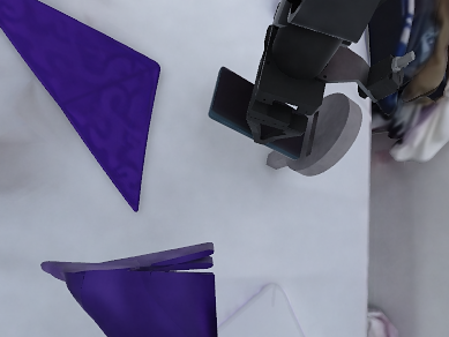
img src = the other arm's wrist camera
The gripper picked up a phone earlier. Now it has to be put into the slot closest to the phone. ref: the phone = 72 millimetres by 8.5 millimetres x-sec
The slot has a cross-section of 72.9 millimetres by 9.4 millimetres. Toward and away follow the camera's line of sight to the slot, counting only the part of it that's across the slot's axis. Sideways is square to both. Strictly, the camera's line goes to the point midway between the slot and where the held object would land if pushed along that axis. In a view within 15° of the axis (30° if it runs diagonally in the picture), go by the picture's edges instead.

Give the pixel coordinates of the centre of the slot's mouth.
[312, 133]

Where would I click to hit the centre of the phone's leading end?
[302, 139]

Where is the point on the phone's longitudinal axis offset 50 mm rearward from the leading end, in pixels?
[276, 125]

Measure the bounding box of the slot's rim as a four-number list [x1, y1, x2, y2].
[305, 110, 318, 156]

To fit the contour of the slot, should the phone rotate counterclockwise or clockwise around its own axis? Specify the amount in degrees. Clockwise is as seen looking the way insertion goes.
Counterclockwise, 0.5°

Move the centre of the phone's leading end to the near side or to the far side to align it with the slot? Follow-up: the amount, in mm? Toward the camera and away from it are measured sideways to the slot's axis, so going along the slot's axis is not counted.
Hard to tell from this view: somewhere between 11 mm to the near side and 3 mm to the far side. A closer look or another angle would help.
